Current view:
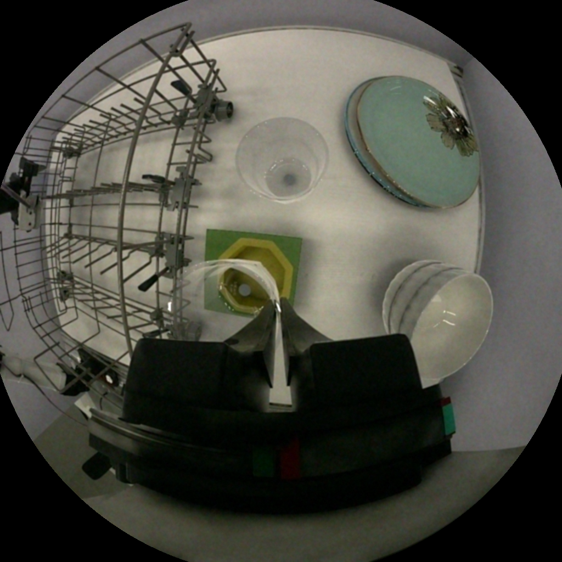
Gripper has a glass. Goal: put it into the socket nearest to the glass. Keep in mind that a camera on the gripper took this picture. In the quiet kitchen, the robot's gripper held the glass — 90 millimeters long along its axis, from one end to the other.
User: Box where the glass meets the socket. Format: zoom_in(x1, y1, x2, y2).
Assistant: zoom_in(180, 210, 340, 370)
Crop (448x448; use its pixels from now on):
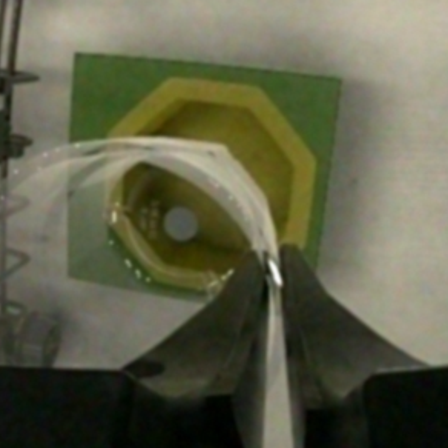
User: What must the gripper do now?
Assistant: Tilt the glass's rear end 5.1° left, pivoting on its leading end. Move the glass 5.9 mm right and 9.9 mm up in the image. Then push it straight in.
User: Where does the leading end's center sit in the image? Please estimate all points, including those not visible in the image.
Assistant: (184, 219)
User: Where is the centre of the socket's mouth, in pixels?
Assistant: (203, 189)
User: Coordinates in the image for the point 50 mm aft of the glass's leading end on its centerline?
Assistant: (152, 262)
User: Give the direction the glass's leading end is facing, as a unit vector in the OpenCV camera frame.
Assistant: [0.03, -0.22, 0.97]
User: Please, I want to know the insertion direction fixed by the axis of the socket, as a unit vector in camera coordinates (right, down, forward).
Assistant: [0.12, -0.24, 0.96]
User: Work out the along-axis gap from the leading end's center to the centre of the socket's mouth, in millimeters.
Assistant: 9.1 mm
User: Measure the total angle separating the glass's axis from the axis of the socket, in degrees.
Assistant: 5.2°
